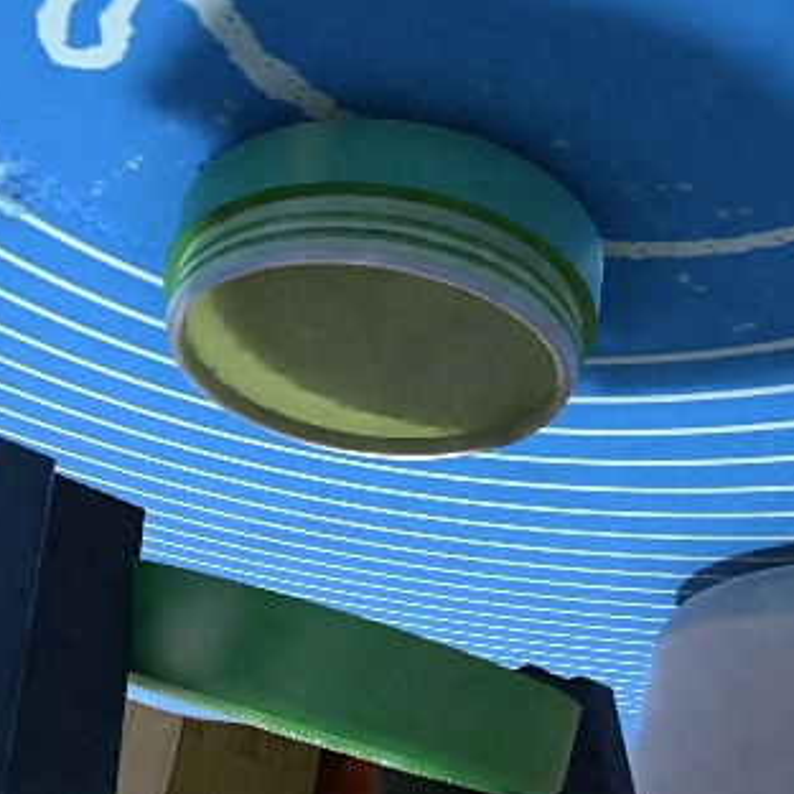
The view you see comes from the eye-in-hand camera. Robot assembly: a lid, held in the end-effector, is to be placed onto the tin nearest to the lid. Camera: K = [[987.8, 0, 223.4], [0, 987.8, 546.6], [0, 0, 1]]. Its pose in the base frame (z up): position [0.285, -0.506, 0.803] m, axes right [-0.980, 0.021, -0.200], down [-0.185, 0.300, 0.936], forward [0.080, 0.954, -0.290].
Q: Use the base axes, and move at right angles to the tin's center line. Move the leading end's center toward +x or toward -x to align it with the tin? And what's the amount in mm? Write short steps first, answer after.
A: Move to the right ≈ 0.4 mm, along [-1.00, -0.03, 0.00]
Move away from the viewer ≈ 5.2 mm, along [-0.03, 1.00, 0.00]
x: 0.4 × -1.0 + 5.2 × -0.03 = -0.6 mm
=> 0.6 mm -x

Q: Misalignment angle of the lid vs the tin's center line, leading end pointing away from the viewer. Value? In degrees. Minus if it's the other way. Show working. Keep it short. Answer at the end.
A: Leading end at (310, 632)
10 mm back along its center line: (278, 743)
If it were straight, that would be at (290, 745)
The difference has a component of 1.8 px away from the viewer
At about 1.34 px/mm, that's 1.8 / 1.34 = 1.3 mm
Its rear end leans asin(1.3 / 10) = 7° that way, so its leading end points toward the viewer
=> -7

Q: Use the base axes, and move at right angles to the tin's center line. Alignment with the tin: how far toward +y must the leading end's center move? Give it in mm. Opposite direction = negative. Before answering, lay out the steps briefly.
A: Move to the right ≈ 0.4 mm, along [-1.00, -0.03, 0.00]
Move away from the viewer ≈ 5.2 mm, along [-0.03, 1.00, 0.00]
y: 0.4 × -0.03 + 5.2 × 1.0 = 5.2 mm
=> 5.2

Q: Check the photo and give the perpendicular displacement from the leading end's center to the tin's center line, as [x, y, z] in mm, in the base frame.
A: [-0.6, 5.2, 0.0]

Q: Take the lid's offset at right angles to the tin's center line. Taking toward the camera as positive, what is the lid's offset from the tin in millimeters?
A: 5.2 mm

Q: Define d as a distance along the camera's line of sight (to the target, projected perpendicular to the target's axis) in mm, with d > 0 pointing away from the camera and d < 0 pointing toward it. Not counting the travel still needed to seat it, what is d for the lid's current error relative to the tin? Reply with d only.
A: -5.2

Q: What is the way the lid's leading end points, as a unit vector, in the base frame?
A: [-0.10, -0.13, -0.99]

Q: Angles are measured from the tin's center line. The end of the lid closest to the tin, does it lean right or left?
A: It leans right.

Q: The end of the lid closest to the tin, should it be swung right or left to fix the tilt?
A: It should be swung left.

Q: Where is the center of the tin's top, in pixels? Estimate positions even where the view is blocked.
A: (361, 377)

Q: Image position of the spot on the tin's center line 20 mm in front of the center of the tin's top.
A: (328, 562)

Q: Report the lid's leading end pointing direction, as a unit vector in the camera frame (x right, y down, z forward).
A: [0.29, -0.94, 0.15]

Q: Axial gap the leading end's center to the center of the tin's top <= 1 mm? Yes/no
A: No

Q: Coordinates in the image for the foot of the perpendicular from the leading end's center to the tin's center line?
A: (313, 646)

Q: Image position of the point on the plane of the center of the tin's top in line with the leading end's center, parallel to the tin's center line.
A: (361, 351)
